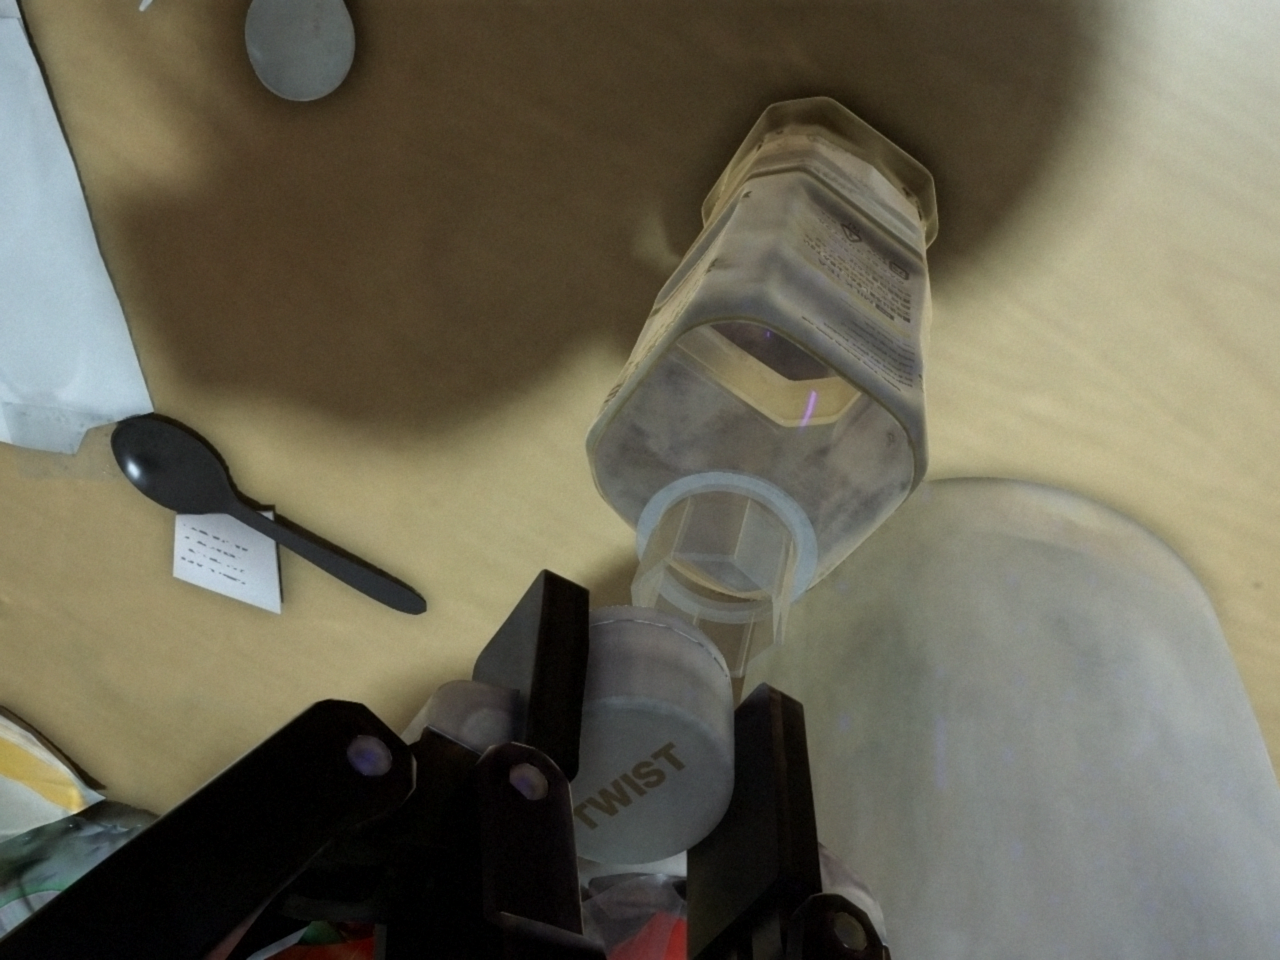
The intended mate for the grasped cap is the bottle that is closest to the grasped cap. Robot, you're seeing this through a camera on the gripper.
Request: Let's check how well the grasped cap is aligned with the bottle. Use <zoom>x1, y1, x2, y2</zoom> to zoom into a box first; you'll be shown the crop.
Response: <zoom>430, 490, 860, 920</zoom>
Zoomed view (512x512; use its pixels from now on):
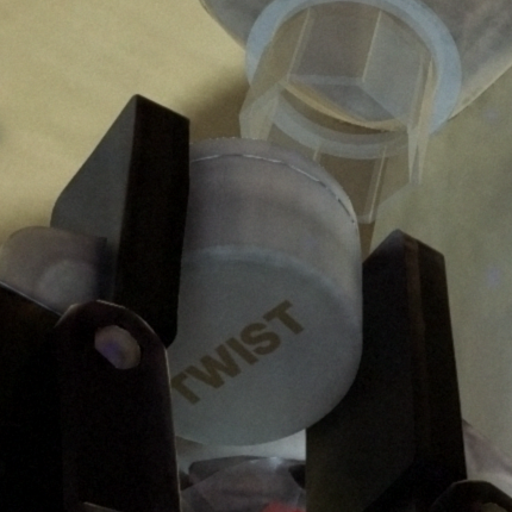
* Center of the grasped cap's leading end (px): (233, 242)
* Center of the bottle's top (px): (328, 150)
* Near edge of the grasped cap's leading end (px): (260, 138)
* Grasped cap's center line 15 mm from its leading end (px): (234, 319)
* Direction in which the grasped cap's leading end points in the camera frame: [-0.02, -0.46, 0.89]
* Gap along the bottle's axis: 22.6 mm
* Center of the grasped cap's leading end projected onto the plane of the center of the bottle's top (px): (268, 139)
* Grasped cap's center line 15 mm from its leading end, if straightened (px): (205, 323)
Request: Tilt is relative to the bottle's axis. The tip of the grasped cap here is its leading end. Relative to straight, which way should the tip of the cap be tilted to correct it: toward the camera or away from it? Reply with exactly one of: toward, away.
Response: toward
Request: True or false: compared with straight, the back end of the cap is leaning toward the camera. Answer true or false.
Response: true
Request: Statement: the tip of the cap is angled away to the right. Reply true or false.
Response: false
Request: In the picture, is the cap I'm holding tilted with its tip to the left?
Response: Yes
